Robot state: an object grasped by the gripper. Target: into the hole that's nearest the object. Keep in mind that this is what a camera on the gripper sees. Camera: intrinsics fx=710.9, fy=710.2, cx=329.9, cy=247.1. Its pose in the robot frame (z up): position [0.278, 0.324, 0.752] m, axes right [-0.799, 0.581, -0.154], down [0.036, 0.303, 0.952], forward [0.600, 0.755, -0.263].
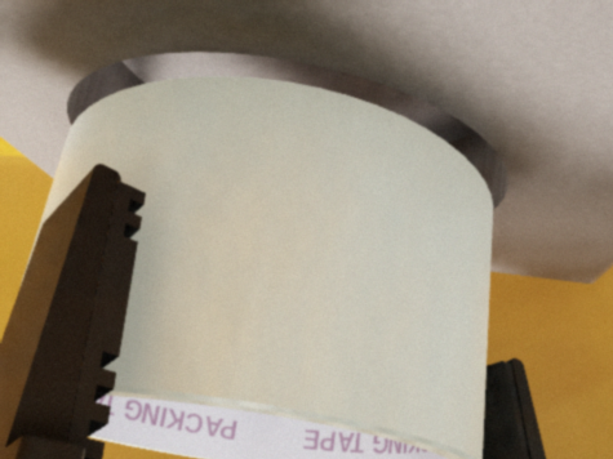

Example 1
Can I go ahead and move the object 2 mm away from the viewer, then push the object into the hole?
No. Swing the object's rear end 7 degrees away from the viewer, pivoting on its leading end. Then make that move, and push it straight in.

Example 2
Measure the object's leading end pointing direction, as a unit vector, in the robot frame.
[0.10, 0.08, -0.99]

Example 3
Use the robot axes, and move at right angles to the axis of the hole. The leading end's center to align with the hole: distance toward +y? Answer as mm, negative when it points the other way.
2

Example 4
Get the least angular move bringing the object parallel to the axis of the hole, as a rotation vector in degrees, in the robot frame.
[-5, 5, 0]

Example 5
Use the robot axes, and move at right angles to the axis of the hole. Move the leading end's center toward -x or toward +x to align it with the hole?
+x

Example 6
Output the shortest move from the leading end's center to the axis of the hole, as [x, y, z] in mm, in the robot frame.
[1.1, 1.7, 0.0]
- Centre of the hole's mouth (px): [288, 169]
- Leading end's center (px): [280, 202]
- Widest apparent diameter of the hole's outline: 447 px
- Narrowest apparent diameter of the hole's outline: 166 px
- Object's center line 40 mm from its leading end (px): [246, 398]
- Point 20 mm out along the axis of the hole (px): [271, 261]
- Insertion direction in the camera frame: [0.15, -0.95, 0.26]
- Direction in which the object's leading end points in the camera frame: [0.13, -0.92, 0.38]
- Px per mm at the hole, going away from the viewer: 1.7
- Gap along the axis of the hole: 8 mm
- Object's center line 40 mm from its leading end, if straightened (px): [243, 401]
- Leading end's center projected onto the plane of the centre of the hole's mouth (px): [287, 165]
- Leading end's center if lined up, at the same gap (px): [282, 205]
